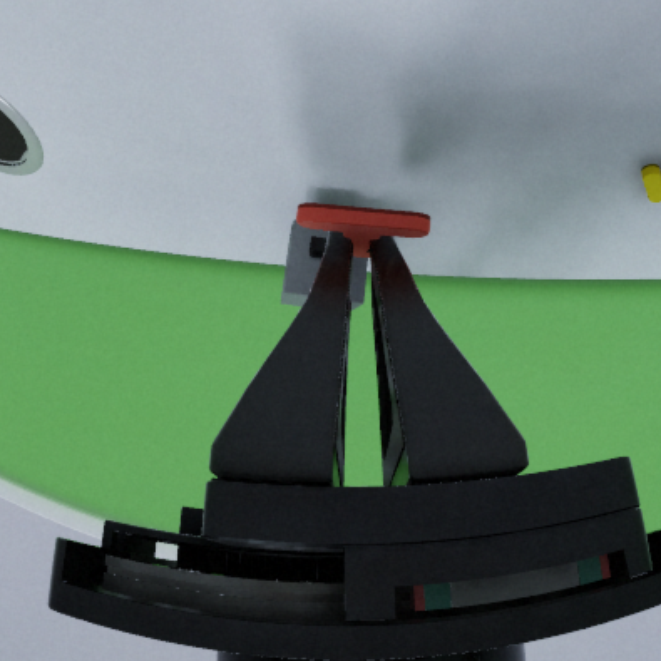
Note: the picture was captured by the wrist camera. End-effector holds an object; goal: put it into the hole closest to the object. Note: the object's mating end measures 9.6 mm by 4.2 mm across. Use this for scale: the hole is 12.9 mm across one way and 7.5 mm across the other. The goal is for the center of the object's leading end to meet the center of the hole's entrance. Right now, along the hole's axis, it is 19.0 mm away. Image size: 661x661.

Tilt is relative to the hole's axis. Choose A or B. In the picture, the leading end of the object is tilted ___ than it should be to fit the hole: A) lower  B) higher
B
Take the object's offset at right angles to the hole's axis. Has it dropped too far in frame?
Yes
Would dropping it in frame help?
No
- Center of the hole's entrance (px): x=328, y=249
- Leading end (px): x=360, y=251
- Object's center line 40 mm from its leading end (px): x=361, y=220
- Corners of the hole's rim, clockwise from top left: x=311, y=235, x=347, y=241, x=345, y=262, x=308, y=256
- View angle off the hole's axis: 15°
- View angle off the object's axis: 10°
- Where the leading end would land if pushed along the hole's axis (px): x=350, y=262
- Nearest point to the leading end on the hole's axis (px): x=336, y=235
